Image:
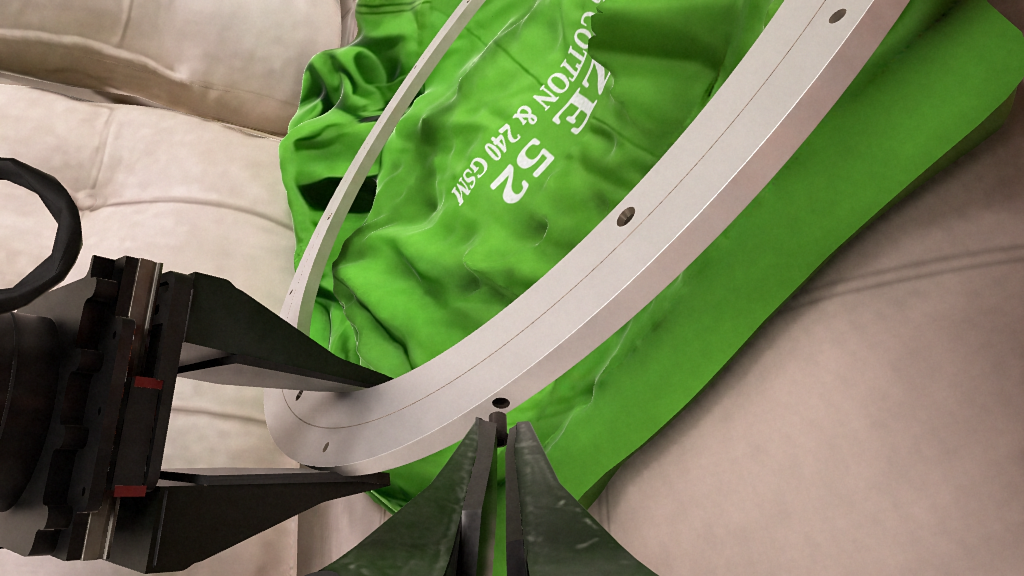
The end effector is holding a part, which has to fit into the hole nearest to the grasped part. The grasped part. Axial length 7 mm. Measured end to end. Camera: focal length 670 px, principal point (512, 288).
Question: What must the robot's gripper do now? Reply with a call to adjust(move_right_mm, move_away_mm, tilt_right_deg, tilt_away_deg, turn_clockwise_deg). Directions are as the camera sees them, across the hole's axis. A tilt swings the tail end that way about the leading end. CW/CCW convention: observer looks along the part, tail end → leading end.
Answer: adjust(0.7, 6.6, -4, 1, 0)

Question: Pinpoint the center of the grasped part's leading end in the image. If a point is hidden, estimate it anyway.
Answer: (497, 417)

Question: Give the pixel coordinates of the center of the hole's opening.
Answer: (501, 403)

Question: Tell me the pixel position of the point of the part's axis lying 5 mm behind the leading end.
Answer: (498, 434)

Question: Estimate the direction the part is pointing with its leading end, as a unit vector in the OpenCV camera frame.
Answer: [-0.04, -0.66, 0.75]

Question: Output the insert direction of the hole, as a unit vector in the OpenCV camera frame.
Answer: [0.02, -0.67, 0.74]

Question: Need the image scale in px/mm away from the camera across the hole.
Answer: 2.5

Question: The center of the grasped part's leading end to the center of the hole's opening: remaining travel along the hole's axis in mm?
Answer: 9.1 mm

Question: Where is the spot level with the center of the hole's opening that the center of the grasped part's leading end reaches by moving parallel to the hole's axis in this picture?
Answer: (499, 386)
